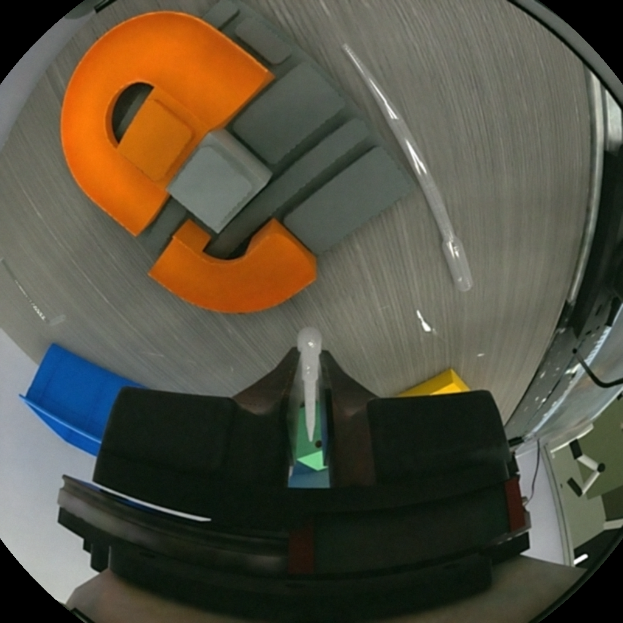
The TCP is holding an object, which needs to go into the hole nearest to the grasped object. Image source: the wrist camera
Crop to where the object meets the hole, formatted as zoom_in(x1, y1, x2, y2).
zoom_in(270, 380, 370, 480)
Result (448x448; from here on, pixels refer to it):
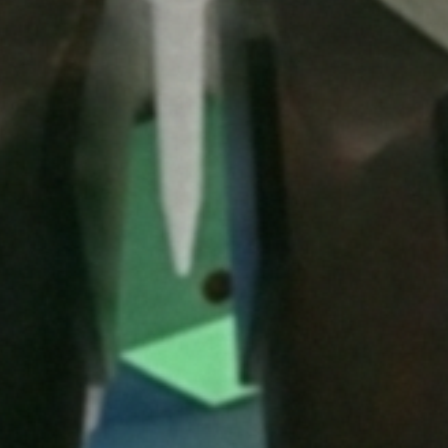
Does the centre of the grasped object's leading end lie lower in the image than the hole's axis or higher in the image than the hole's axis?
Higher
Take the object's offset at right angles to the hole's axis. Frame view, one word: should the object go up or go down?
down
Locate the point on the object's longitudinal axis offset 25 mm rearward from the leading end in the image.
(181, 228)
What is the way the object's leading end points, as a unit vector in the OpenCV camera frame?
[0.00, 0.73, 0.68]
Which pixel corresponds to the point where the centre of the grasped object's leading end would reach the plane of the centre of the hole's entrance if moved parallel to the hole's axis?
(186, 272)
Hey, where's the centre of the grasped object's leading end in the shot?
(182, 269)
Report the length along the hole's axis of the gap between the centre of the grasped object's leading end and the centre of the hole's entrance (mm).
2 mm
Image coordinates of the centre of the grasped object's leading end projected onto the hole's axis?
(214, 283)
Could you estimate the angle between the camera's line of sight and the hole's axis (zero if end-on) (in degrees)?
29°
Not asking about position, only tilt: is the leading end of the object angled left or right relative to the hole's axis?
Left
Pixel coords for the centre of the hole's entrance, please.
(218, 286)
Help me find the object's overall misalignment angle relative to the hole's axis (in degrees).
24°
